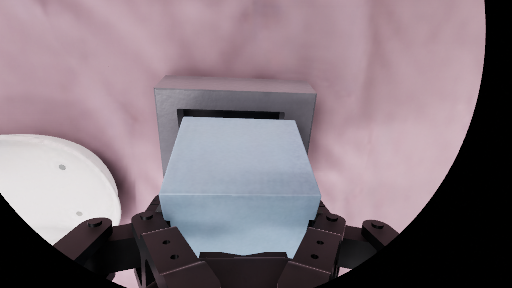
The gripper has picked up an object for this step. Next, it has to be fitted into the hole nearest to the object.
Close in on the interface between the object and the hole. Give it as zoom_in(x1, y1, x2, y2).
zoom_in(130, 70, 330, 270)
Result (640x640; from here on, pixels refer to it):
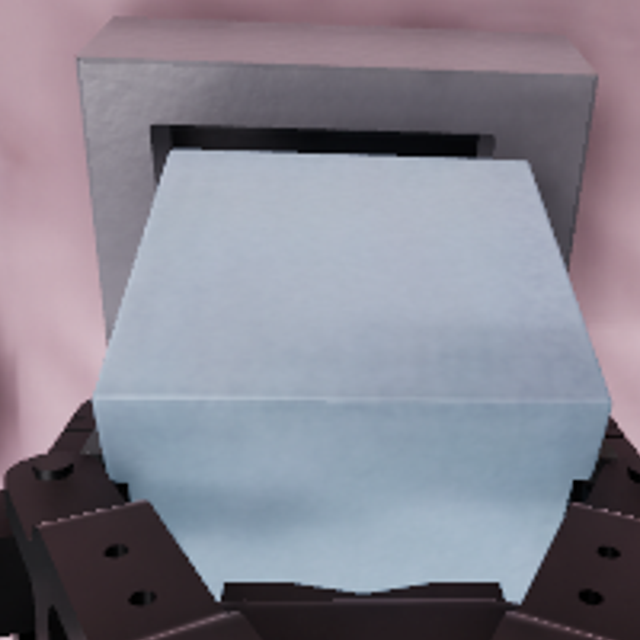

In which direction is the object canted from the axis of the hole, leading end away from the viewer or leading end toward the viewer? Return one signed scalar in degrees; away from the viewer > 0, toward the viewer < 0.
-7

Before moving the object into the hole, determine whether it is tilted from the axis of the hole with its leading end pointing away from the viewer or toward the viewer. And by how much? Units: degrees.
7° toward

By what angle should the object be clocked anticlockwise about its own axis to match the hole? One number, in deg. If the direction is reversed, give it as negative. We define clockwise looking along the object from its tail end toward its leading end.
+1

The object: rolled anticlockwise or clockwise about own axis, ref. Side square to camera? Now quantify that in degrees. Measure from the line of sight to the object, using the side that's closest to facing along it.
3° clockwise

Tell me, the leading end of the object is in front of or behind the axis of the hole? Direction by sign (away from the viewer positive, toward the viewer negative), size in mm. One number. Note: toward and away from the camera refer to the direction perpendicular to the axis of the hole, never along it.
+0.1

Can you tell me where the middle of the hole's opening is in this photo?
(322, 281)

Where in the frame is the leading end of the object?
(345, 296)

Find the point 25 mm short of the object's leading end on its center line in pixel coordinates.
(346, 375)

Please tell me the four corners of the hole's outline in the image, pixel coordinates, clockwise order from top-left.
(148, 123), (495, 134), (466, 412), (170, 410)

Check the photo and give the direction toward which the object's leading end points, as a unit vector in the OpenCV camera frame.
[-0.06, -0.56, 0.83]

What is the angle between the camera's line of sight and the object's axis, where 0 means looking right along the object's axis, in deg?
38

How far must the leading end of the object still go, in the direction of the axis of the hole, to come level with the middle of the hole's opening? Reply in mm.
6.3 mm

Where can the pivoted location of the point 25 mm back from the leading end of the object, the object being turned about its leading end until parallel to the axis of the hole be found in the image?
(346, 362)

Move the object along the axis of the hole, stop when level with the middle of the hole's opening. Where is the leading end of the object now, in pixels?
(345, 282)
